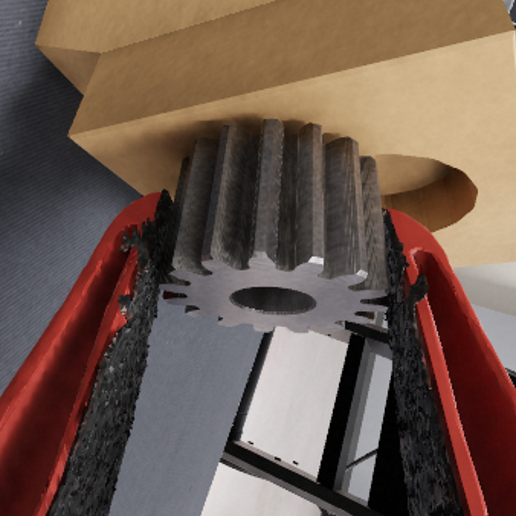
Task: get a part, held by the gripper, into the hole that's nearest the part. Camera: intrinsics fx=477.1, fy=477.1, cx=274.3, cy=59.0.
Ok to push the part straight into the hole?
Not yet. Shift the part 23 mm right and 17 mm away from the camera. Then guide it straight in.
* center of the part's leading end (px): (280, 175)
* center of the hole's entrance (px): (381, 203)
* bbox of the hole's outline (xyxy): [290, 154, 476, 240]
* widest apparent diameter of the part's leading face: 195 px
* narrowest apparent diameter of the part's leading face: 101 px
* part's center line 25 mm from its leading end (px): (273, 298)
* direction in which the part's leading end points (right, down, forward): [0.06, -0.72, 0.69]
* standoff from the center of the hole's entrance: 2 mm
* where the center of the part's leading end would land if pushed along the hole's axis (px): (280, 166)
